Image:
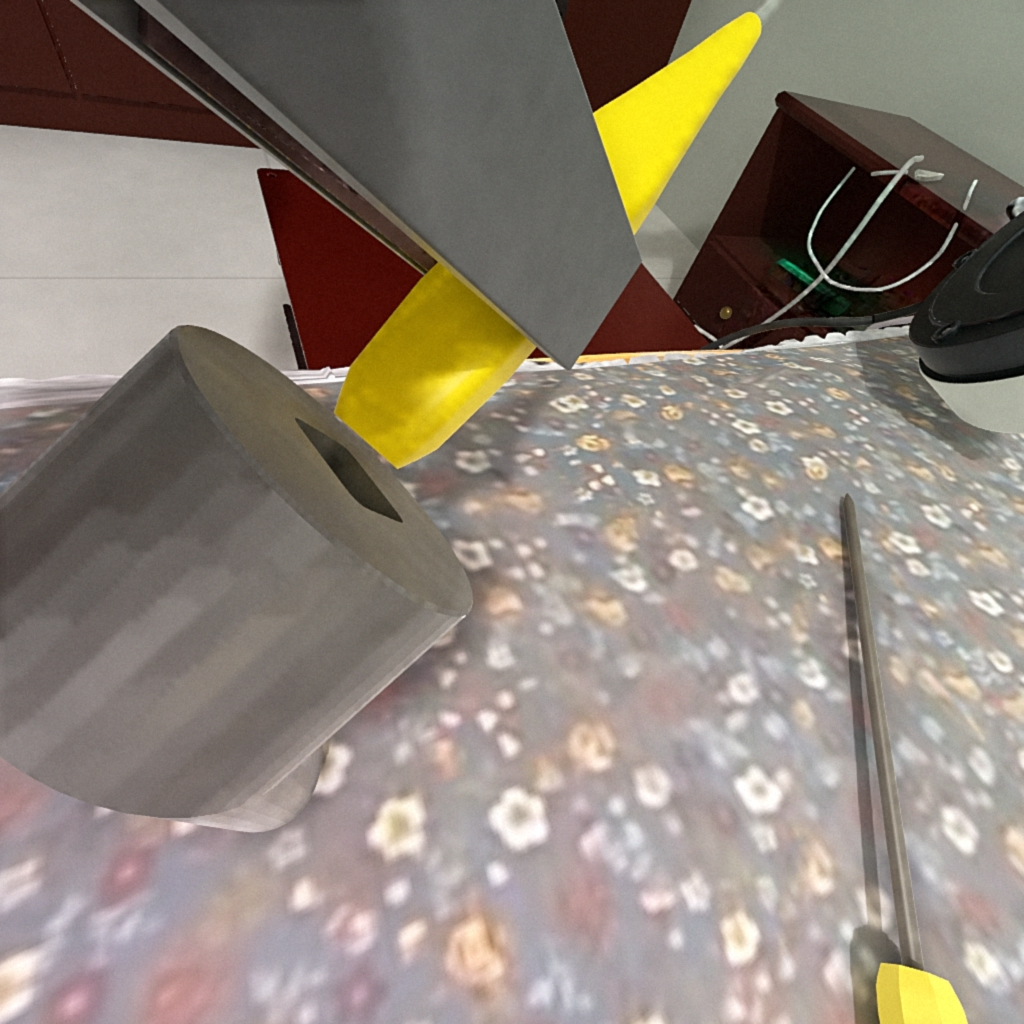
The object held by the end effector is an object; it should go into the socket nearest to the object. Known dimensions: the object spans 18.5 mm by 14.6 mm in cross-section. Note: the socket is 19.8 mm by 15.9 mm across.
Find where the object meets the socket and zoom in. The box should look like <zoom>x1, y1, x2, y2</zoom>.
<zoom>270, 270, 630, 630</zoom>
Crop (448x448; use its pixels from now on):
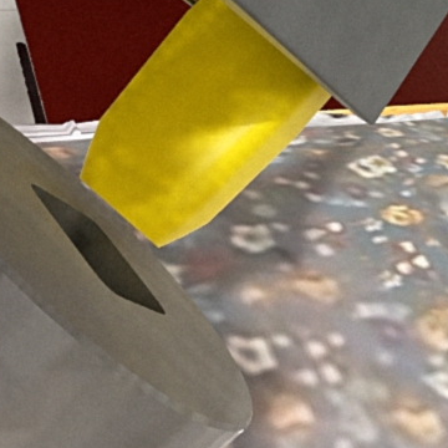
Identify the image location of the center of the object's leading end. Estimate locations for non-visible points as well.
(119, 213)
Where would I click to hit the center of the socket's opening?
(101, 251)
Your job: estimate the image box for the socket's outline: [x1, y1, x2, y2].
[23, 177, 171, 318]
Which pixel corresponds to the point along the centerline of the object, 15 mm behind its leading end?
(197, 130)
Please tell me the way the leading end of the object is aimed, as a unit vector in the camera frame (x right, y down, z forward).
[-0.66, 0.75, -0.09]
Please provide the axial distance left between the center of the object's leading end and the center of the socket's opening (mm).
5
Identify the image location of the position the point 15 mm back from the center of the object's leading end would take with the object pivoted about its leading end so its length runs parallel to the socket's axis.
(205, 135)
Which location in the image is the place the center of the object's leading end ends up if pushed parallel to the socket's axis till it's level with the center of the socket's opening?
(91, 239)
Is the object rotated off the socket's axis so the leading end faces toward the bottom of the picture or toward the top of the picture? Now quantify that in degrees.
4° down
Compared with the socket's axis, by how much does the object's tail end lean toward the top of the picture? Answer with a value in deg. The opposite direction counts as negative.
+4
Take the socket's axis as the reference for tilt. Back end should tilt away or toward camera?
toward
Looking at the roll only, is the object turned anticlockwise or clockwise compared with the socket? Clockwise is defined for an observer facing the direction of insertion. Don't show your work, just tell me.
anticlockwise
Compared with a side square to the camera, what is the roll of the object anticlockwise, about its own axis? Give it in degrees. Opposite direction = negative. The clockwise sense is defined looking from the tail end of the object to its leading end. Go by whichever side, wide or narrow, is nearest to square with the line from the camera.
-19
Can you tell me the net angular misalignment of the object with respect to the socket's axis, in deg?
10
